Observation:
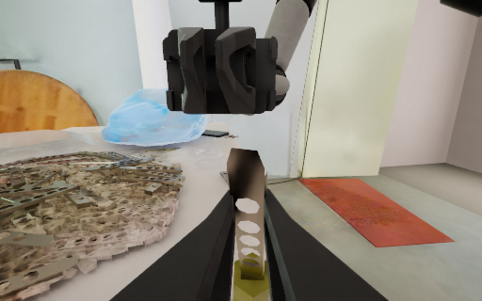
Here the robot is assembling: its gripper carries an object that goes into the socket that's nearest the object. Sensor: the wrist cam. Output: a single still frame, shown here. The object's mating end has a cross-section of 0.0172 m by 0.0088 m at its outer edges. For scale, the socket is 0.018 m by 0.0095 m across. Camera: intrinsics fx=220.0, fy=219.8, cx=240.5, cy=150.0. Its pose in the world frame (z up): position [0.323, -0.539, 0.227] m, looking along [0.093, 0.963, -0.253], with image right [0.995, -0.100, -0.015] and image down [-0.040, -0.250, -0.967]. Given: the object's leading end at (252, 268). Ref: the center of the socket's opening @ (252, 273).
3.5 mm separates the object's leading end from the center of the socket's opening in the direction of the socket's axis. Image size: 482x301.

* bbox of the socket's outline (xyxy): [240, 265, 264, 280]
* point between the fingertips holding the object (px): (249, 197)
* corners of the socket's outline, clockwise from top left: (240, 265), (264, 266), (264, 280), (240, 279)
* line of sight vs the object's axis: 22.9°
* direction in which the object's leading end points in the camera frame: [0.05, 0.78, 0.63]
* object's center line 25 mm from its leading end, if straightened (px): (255, 252)

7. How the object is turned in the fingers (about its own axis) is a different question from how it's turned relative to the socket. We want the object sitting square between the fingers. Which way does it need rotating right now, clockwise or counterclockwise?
It needs rotating counterclockwise, by 12.1°.

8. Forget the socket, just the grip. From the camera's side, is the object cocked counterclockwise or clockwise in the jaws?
clockwise

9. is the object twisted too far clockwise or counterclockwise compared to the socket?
clockwise

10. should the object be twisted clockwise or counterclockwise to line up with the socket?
counterclockwise

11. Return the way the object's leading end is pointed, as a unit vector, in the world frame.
[0.08, 0.40, -0.91]

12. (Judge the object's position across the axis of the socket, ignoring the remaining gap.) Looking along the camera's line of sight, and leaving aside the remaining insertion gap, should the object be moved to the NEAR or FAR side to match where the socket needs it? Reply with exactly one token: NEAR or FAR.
NEAR

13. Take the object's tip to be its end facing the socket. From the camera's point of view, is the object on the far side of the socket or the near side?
The far side

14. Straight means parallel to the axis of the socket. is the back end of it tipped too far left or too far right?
left

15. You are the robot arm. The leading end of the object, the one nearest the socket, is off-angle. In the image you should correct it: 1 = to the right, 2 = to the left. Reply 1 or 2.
2

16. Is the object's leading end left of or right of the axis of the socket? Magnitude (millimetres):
left, 0.4 mm

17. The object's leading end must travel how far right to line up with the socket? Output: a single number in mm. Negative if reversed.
0.4

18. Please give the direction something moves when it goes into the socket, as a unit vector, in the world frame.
[0.00, 0.43, -0.90]

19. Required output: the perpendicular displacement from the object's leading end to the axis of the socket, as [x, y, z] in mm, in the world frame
[-0.1, -1.6, -0.8]
